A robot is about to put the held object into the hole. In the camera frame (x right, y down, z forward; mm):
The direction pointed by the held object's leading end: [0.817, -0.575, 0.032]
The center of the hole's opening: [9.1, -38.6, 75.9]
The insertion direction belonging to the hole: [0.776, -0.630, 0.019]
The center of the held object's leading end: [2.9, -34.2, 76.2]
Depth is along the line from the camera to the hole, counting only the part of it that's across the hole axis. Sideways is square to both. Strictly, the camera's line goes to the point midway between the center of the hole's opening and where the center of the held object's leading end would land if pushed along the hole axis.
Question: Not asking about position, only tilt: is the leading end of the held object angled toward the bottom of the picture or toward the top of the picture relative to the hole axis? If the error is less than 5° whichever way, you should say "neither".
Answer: neither

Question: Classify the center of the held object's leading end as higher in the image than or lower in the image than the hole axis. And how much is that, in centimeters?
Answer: Higher, 0.04 cm

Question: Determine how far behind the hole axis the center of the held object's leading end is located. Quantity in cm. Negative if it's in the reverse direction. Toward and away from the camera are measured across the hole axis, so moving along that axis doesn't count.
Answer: 0.05
